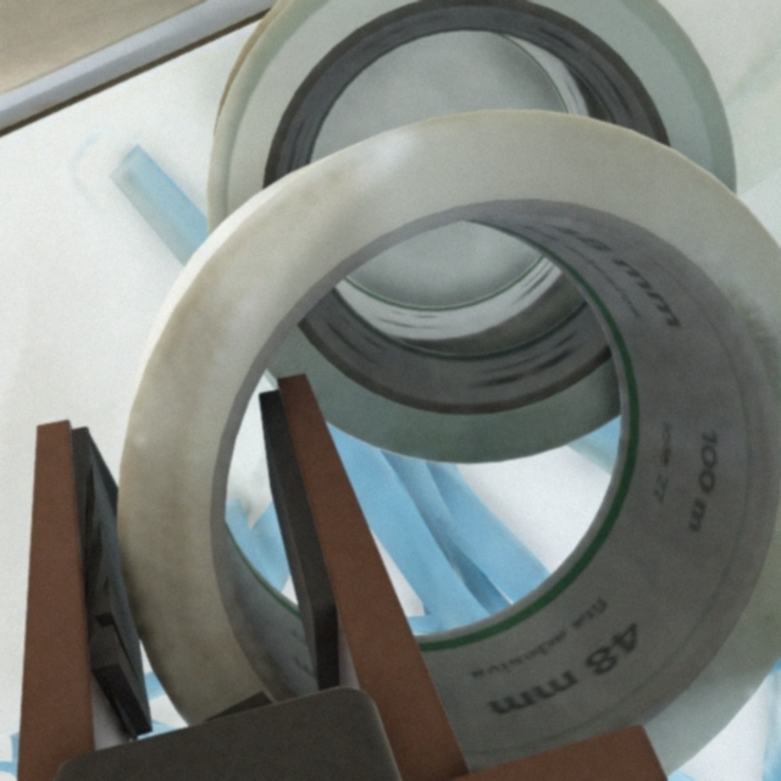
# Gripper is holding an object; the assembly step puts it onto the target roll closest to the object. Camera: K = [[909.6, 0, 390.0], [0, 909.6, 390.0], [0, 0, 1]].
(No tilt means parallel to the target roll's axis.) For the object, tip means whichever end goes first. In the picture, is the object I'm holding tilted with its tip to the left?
Yes
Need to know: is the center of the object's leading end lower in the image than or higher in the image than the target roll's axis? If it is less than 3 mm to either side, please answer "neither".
Lower
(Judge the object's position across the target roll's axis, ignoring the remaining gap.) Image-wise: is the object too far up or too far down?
Too far down
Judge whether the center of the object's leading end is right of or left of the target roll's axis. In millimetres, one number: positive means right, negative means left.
-7
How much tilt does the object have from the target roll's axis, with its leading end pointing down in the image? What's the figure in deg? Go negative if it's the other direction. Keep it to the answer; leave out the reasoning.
6
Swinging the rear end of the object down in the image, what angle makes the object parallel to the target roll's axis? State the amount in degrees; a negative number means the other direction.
6
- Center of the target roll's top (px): (465,217)
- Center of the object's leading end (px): (426,434)
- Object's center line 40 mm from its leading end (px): (501,494)
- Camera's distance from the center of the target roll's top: 18.3 cm
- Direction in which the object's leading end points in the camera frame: [-0.24, -0.17, 0.96]
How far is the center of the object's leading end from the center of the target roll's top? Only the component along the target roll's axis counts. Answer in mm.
Can't tell exactly when looking along the axis: probably 10 to 30 mm. A side view would settle it.
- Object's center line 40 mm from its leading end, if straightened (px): (417,522)
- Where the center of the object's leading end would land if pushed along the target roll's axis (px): (429,403)
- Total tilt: 19°
